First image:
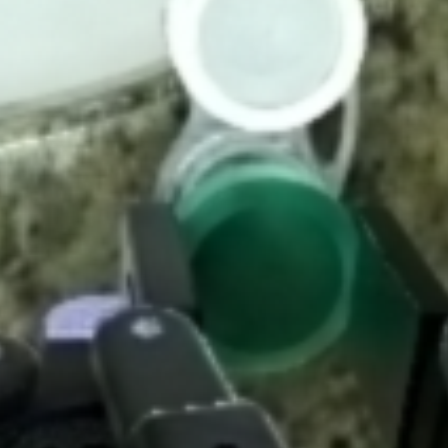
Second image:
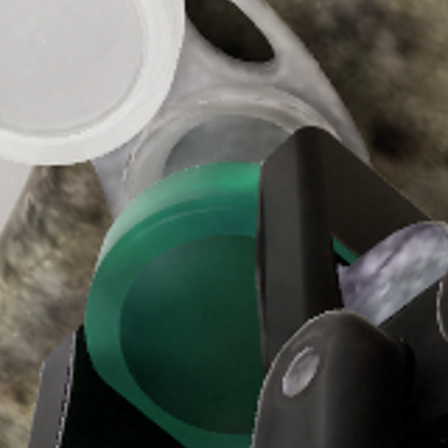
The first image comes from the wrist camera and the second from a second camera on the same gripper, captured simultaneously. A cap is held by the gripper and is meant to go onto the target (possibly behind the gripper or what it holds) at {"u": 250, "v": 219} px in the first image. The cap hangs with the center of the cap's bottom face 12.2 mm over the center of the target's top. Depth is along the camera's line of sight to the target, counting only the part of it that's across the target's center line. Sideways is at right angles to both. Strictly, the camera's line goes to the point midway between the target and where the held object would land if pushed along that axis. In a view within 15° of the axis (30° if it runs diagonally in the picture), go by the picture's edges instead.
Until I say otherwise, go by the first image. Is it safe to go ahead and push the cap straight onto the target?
No. Move the cap 2.2 mm right and 1.5 mm closer to the camera. Then slide it straight on.
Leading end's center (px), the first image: (255, 259)
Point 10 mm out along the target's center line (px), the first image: (261, 239)
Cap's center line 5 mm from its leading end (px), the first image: (260, 271)
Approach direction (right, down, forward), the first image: [0.00, -0.26, 0.96]
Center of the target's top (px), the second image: (236, 213)
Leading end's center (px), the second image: (239, 289)
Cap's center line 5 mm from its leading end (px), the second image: (236, 315)
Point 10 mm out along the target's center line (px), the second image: (231, 258)
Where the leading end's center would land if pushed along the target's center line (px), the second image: (245, 233)
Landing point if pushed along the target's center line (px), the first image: (242, 232)
